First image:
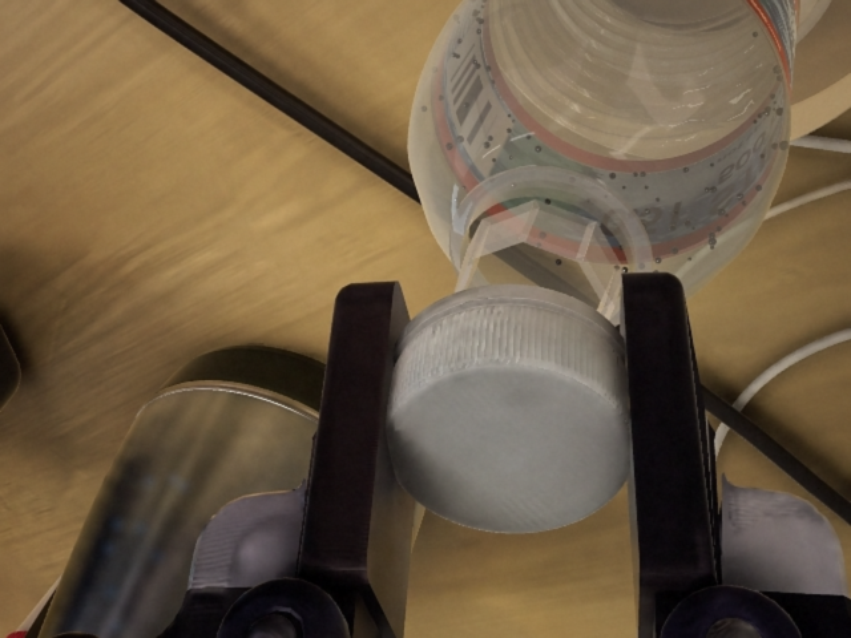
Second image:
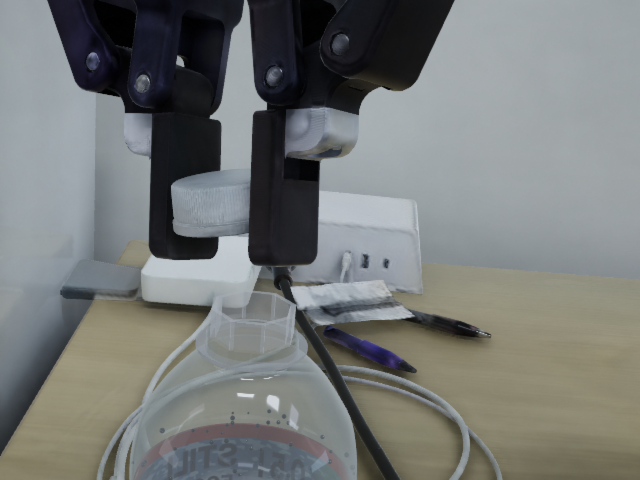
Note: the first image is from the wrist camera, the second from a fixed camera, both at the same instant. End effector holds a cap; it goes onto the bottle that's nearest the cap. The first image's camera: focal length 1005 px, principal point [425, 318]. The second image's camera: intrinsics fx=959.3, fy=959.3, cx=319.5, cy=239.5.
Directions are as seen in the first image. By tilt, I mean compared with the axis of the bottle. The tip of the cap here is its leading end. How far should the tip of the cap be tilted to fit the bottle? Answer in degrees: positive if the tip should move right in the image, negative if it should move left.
+12°
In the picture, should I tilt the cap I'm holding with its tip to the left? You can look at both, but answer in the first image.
No
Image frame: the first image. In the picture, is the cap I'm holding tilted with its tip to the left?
Yes
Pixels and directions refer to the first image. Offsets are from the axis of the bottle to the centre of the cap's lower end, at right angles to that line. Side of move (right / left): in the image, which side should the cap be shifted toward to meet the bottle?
Left
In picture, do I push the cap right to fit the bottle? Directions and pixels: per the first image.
No
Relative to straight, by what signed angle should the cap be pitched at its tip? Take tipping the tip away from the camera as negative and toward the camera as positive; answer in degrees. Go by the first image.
+3°
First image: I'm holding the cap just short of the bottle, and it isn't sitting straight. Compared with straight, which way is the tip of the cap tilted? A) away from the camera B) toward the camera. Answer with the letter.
A
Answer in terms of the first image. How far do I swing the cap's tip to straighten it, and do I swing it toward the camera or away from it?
3°, toward the camera
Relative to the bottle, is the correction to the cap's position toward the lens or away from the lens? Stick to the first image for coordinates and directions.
Away from the lens
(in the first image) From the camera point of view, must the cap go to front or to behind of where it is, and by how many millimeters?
To behind, 8.6 mm
